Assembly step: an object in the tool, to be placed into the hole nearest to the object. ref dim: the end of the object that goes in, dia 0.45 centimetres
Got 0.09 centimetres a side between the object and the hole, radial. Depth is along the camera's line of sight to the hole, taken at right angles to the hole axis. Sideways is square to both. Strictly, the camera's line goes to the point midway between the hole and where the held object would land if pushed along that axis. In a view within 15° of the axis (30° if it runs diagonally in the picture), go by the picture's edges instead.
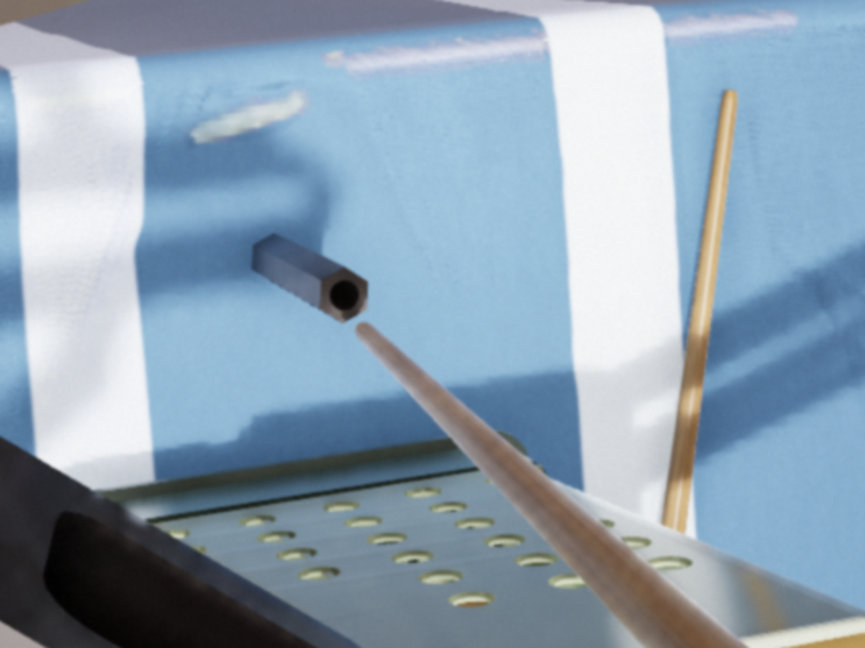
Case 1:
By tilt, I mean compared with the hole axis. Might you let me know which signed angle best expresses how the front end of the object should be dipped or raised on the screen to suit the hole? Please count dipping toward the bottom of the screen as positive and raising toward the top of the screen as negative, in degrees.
+4°

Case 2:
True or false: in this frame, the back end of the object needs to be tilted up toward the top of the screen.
True

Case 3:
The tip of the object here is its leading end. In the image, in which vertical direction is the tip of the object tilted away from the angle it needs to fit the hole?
Up

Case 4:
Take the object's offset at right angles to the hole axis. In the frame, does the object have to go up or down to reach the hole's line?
It has to go up in the frame.

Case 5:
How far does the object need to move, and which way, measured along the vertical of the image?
4.2 mm toward the top

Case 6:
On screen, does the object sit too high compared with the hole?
No

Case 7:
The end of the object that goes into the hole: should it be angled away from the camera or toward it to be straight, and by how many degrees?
Toward the camera, 5°

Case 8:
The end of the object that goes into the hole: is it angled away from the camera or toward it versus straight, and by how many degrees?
Away from the camera, 5°
